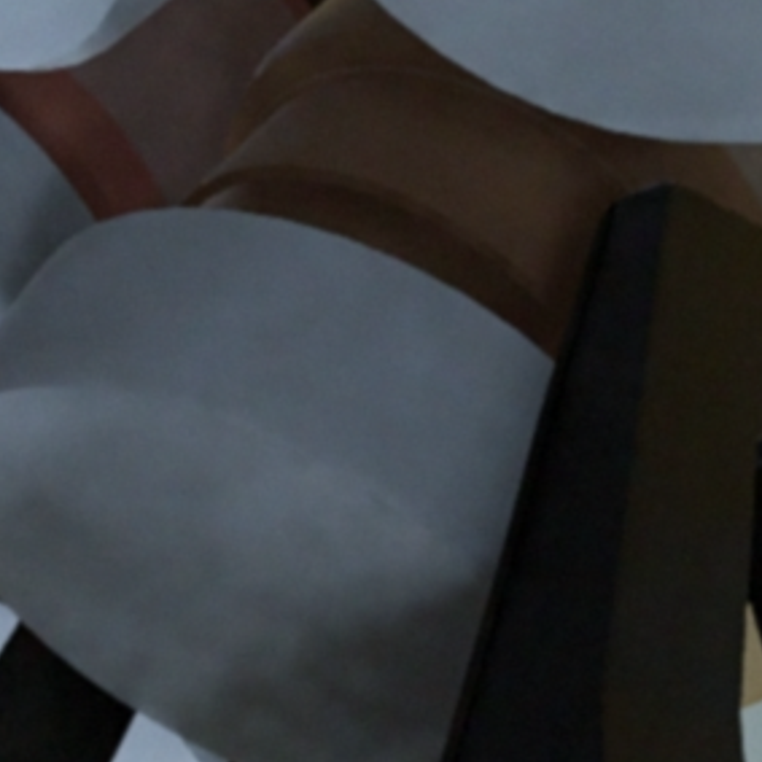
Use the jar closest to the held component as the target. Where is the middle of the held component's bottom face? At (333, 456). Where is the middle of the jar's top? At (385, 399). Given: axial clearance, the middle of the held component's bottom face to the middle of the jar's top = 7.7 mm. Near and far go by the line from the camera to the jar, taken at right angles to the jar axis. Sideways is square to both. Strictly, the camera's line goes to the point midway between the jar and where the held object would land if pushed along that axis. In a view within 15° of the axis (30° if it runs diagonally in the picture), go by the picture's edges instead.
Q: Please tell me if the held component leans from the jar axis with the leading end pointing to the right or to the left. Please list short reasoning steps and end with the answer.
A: Leading end at (333, 456)
10 mm back along its center line: (270, 575)
If it were straight, that would be at (250, 562)
The difference has a component of 23.9 px to the right
At about 15.67 px/mm, that's 23.9 / 15.67 = 1.5 mm
Its rear end leans asin(1.5 / 10) = 9° that way, so its leading end points to the left
Answer: Left
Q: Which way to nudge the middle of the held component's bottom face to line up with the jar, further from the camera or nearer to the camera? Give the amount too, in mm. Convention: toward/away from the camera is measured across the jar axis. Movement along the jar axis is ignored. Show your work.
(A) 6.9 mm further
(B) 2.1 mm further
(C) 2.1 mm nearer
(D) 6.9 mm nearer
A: Leading end at (333, 456), jar at (385, 399)
Gap along the axis ≈ 7.7 mm
Pushed straight on, it lands at (390, 382)
Its miss has a component of 16.5 px nearer to the camera
Scale that way ≈ 7.88 px/mm
Offset = 16.5 / 7.88 = 2.1 mm
Answer: B
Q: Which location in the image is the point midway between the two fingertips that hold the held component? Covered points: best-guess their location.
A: (426, 327)
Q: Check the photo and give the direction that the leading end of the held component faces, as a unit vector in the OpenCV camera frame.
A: [0.38, -0.67, 0.64]
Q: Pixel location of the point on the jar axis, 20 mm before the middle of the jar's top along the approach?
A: (226, 604)
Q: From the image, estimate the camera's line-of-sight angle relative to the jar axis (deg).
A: 56 deg
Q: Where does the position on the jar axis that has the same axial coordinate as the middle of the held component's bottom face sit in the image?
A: (328, 472)
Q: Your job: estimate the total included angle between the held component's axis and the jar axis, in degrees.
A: 9 deg
